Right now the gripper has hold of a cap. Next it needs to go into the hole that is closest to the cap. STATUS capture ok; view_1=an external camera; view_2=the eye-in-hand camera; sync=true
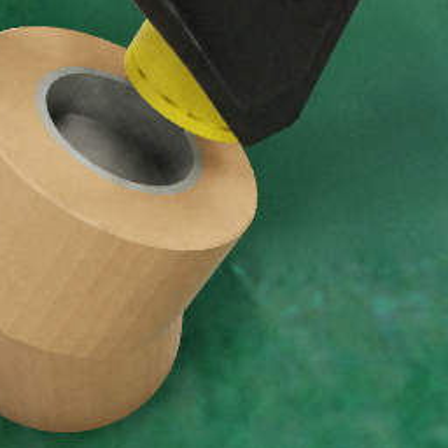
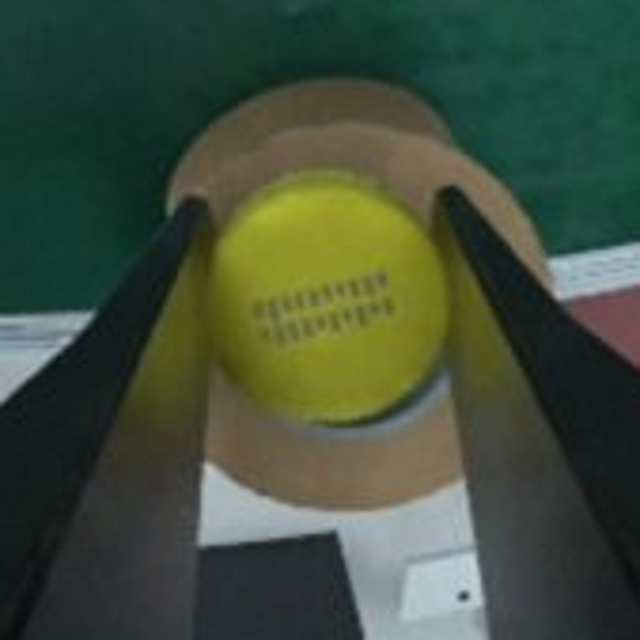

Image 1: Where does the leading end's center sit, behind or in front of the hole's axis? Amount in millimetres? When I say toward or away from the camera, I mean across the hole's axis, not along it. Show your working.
Image 1: leading end at (190, 91), hole at (122, 127)
Image 2: leading end at (325, 277), hole at (350, 330)
Let g be the gap along the axis, d the offset away from image 1's camera, and s the offset to the right in image 1
s ≈ 8.0 mm
In image 1 it looks 13.9 mm out along the axis: 0.85 g + 0.52 d - 0.01 s = 13.9
In image 2 it looks -2.2 mm across the axis (right is positive): -0.8 d + 0.6 s = -2.2
Solving: g = 11.1 mm, d = 8.8 mm
Final answer: 8.8 mm behind
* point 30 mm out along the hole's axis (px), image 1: (193, 14)
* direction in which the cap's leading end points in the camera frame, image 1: [-0.52, 0.73, 0.44]
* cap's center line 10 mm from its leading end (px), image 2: (325, 292)
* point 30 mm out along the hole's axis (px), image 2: (362, 393)
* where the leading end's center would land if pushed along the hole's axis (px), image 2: (323, 262)
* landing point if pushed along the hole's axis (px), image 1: (165, 130)
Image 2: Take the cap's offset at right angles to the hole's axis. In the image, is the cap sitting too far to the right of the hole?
No
